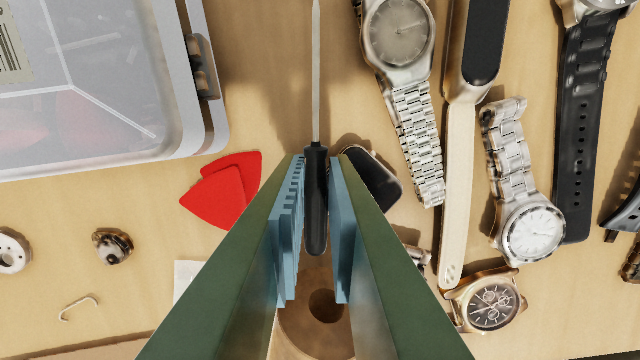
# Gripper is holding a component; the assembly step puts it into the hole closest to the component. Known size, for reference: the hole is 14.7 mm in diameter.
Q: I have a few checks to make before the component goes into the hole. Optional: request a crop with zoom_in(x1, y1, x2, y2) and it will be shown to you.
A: zoom_in(220, 130, 450, 360)
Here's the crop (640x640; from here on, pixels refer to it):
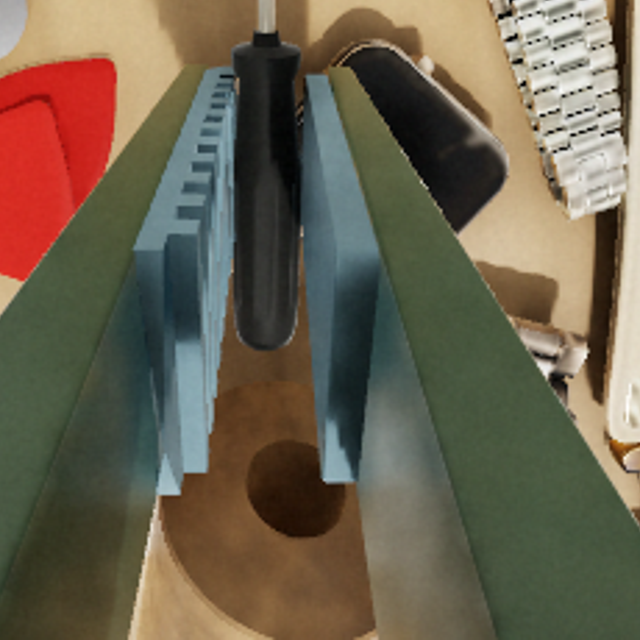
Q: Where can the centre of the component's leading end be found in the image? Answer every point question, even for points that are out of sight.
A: (265, 335)
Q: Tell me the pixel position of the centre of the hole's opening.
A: (296, 485)
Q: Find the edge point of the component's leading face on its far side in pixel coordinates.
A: (271, 316)
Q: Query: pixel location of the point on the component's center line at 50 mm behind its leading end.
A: (265, 30)
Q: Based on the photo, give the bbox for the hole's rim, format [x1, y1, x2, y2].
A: [245, 440, 346, 538]
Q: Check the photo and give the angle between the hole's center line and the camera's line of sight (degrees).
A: 38°
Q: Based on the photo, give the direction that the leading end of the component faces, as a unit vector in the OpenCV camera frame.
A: [-0.01, 0.92, 0.39]
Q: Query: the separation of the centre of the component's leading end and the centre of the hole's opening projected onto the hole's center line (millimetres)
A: 11.1 mm
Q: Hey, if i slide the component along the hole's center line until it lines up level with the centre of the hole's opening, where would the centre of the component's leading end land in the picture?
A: (254, 386)
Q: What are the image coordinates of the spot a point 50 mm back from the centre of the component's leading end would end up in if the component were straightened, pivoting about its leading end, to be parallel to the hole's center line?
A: (330, 36)
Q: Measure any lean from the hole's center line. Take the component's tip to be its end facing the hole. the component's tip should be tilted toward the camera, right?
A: yes
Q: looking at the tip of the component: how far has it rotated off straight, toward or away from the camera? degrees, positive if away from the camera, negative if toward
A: +2°
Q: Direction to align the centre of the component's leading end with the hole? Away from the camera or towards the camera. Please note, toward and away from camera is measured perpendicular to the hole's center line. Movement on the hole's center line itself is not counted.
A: Towards
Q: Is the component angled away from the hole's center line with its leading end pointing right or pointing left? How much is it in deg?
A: Right, 10°
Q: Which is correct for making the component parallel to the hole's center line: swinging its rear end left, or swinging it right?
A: Right
